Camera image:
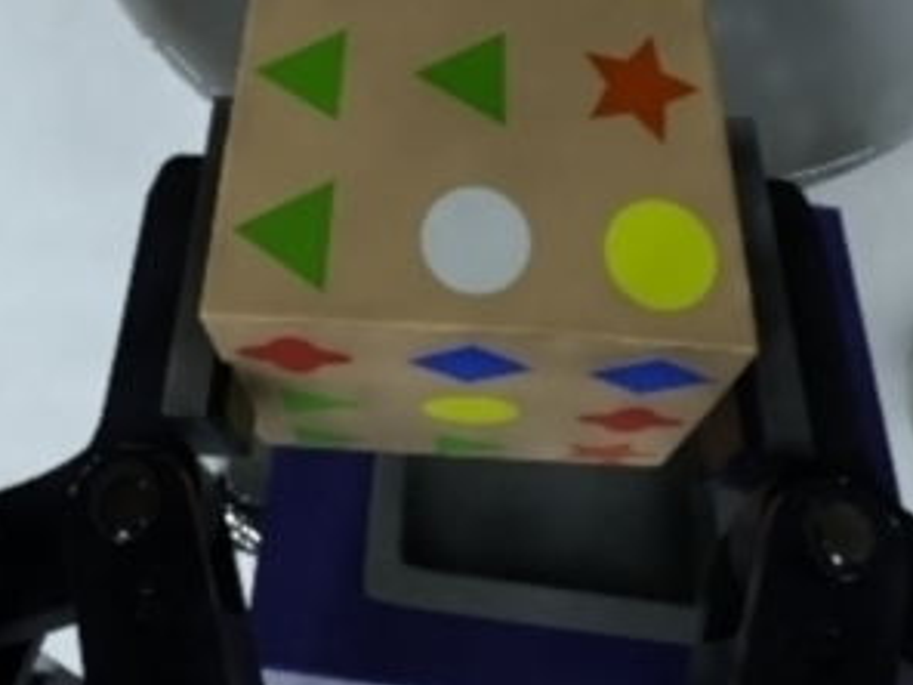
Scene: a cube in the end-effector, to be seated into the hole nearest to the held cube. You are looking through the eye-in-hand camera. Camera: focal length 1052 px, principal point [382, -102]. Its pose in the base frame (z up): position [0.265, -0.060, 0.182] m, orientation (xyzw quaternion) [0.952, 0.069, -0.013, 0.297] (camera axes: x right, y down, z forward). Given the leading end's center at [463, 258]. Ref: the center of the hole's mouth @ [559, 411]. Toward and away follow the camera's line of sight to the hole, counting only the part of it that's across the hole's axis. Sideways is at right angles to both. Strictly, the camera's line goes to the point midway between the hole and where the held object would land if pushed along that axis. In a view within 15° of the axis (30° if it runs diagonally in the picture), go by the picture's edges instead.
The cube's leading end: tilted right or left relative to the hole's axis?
right

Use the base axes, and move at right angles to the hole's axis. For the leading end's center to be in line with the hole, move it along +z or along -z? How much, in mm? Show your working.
Move right ≈ 25.2 mm, along [0.89, -0.10, 0.45]
Move to the far side ≈ 12.3 mm, along [0.46, 0.20, -0.87]
z: 25.2 × 0.45 + 12.3 × -0.87 = 0.6 mm
Answer: +z, 0.6 mm

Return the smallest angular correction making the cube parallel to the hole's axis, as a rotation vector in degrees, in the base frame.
[-4, 2, -8]

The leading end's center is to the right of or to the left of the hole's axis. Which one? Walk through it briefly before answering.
Leading end at [463, 258], hole at [559, 411]
Gap along the axis ≈ 59.7 mm
Pushed straight in, it lands at [414, 388]
Its miss has a component of 138.6 px left
Scale that way ≈ 5.5 px/mm
Offset = 138.6 / 5.5 = 25.2 mm
Answer: left

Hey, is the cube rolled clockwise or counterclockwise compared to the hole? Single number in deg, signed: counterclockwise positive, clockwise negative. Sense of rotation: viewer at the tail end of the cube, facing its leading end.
3

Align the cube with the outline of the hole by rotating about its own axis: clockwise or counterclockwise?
clockwise

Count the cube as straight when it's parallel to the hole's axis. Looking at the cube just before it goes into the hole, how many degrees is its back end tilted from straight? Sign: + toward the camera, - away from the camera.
+7°

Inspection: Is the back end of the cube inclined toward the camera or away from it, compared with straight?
The back end is inclined 7° toward the camera.

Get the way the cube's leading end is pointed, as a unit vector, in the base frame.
[0.14, -0.95, -0.28]

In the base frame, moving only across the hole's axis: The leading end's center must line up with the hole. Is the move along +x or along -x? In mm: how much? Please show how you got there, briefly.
Move right ≈ 25.2 mm, along [0.89, -0.10, 0.45]
Move to the far side ≈ 12.3 mm, along [0.46, 0.20, -0.87]
x: 25.2 × 0.89 + 12.3 × 0.46 = 28.1 mm
Answer: +x, 28.1 mm

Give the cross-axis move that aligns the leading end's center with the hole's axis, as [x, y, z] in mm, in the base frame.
[28.0, 0.0, 0.7]

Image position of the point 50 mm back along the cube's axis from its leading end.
[470, 96]

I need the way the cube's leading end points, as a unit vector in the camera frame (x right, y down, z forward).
[0.04, 0.63, 0.77]

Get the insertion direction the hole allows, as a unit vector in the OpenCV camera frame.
[-0.10, 0.67, 0.74]

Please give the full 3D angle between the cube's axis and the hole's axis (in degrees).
9 deg
